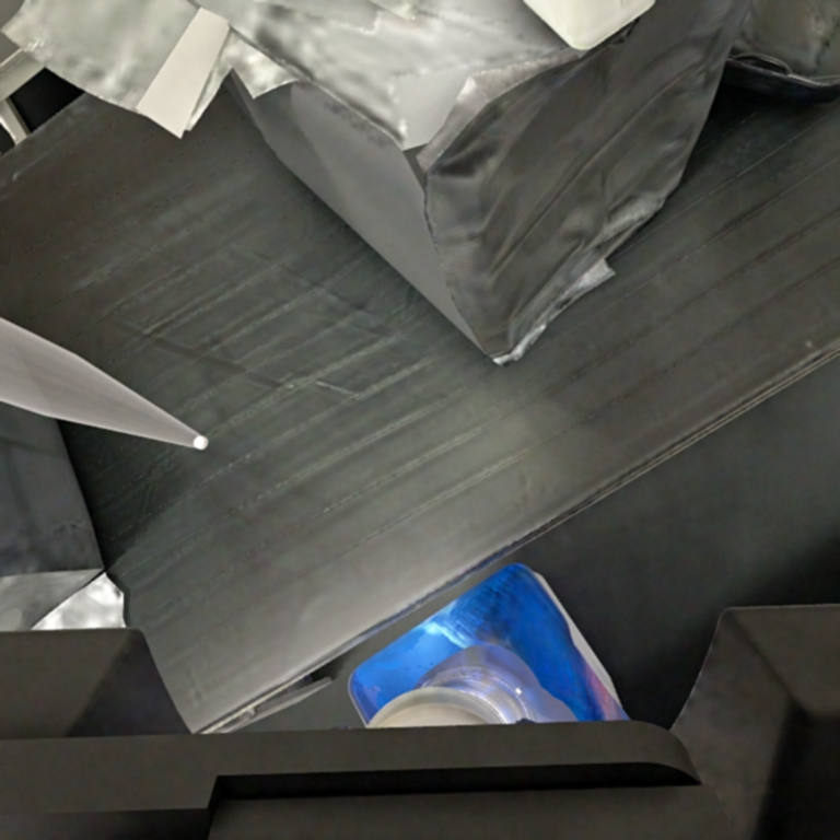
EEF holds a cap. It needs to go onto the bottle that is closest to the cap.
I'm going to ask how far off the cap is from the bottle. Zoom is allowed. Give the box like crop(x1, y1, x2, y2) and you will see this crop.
crop(330, 580, 590, 840)
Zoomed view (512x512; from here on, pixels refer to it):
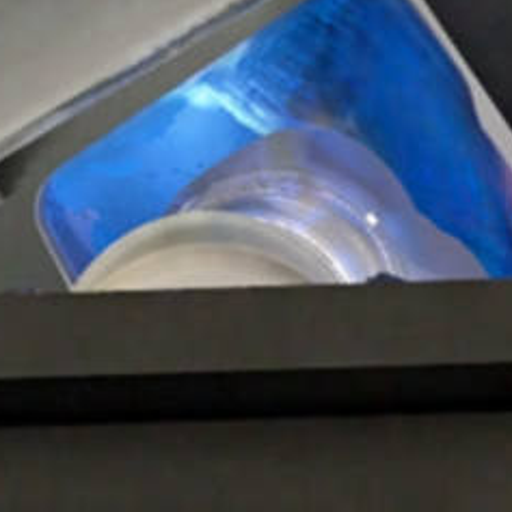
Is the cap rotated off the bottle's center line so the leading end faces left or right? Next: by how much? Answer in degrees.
Left, 11.8°
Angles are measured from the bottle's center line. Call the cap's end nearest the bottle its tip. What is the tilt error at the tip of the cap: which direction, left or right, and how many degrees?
Left, 11.8°
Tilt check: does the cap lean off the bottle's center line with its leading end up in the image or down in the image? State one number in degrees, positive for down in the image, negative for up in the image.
1.8
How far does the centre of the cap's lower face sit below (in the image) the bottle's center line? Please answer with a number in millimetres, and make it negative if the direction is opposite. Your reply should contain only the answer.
3
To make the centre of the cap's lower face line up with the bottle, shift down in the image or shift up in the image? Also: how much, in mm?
Up, 3 mm
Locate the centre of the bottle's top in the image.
[242, 349]
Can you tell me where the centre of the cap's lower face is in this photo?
[209, 388]
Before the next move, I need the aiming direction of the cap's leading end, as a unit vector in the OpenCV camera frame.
[0.01, 0.27, 0.96]
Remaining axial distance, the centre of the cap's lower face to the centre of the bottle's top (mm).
7 mm
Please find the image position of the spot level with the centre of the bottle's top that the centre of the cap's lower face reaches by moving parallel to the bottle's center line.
[219, 373]
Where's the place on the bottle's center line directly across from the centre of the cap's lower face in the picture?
[233, 362]
